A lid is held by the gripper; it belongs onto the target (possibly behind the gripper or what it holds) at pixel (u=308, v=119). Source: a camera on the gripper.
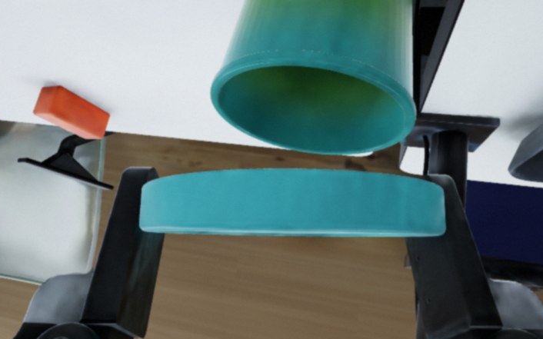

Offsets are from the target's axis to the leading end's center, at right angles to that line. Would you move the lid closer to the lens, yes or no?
No

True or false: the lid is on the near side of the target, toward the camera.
True

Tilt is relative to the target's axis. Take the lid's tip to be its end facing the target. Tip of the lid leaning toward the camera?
Yes

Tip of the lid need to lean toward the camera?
No

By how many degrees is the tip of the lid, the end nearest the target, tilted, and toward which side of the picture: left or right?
9° to the left

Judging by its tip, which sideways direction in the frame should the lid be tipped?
Right
